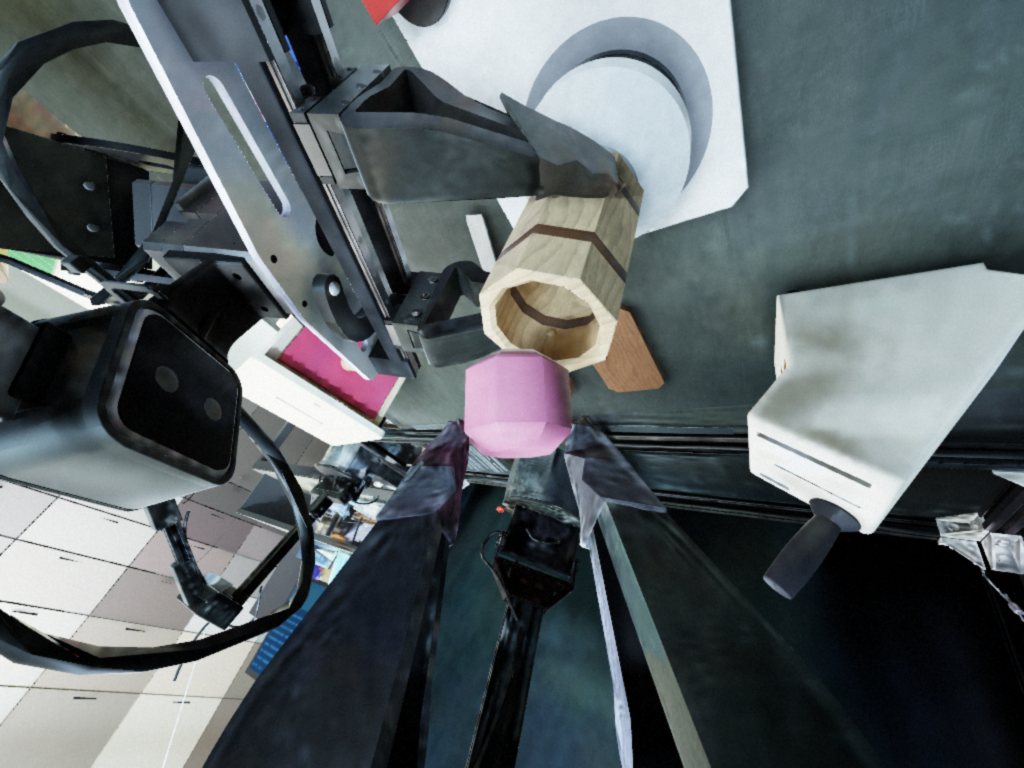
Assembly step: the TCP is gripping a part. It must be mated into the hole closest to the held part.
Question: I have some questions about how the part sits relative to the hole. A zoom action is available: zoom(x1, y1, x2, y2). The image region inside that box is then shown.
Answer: zoom(390, 200, 720, 530)
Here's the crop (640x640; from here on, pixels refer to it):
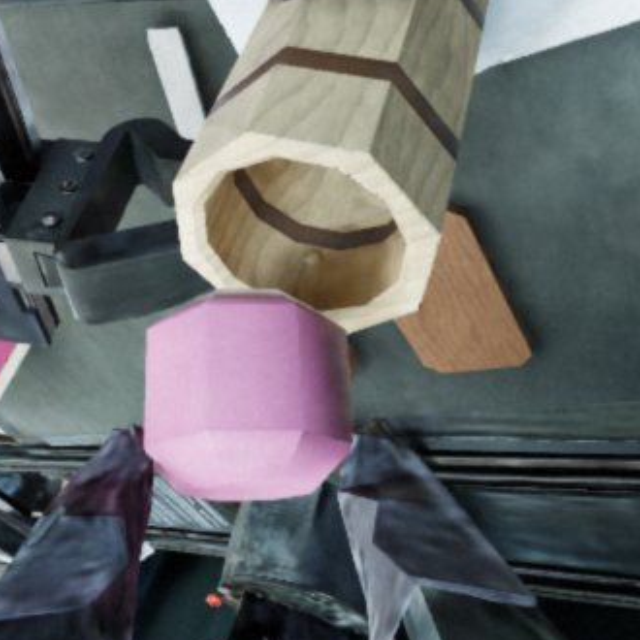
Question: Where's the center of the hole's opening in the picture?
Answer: [299, 247]
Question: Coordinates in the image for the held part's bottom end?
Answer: [244, 316]
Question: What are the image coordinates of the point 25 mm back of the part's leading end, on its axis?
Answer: [248, 489]
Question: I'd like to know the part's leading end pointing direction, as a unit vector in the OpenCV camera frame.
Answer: [-0.02, -0.93, 0.36]
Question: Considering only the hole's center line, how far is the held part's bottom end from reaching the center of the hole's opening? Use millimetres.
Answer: 18.4 mm
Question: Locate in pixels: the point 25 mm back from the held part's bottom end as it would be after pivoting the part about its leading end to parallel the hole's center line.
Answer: [185, 468]
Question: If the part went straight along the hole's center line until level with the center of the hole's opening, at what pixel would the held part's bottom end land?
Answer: [278, 227]
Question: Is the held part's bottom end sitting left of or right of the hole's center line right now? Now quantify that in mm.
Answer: Left, 4.3 mm
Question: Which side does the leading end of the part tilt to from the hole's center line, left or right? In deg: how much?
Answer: Left, 20 deg
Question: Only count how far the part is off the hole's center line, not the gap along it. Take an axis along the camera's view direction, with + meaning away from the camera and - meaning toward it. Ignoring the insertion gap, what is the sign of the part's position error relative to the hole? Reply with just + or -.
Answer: -
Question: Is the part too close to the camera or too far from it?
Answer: Too close
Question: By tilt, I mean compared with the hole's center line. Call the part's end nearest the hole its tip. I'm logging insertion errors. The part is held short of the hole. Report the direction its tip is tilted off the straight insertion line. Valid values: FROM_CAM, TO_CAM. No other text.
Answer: TO_CAM
